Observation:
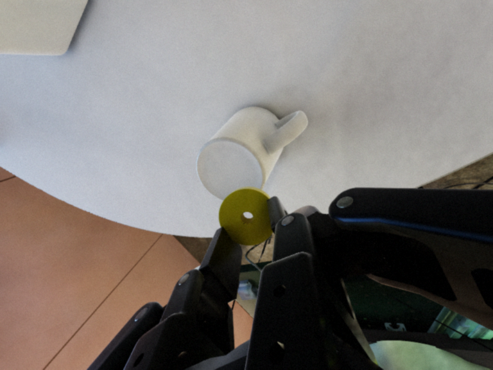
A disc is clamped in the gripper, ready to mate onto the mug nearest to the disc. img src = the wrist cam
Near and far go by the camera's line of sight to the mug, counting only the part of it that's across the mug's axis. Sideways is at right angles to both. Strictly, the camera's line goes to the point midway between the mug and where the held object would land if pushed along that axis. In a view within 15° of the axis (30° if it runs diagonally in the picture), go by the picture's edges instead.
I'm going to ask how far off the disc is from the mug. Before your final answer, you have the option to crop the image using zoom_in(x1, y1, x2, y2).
zoom_in(140, 50, 370, 280)
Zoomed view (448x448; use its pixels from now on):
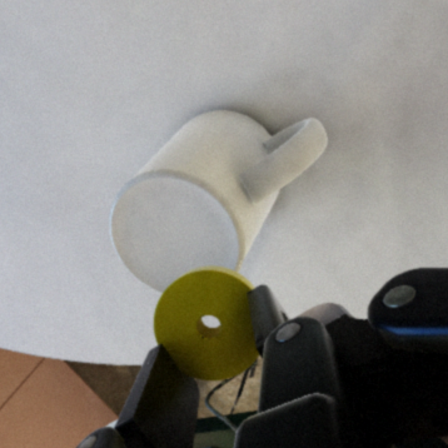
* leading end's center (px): (212, 317)
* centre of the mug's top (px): (174, 241)
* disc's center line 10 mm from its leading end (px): (209, 326)
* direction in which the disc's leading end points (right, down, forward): [0.12, -0.13, 0.98]
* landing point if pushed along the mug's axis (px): (232, 261)
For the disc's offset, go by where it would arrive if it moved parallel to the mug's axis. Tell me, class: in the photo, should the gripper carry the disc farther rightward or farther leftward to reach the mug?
It should carry it farther leftward.
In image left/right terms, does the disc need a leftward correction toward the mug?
Yes
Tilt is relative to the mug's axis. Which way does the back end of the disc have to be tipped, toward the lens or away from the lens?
Away from the lens
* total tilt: 25.0 degrees
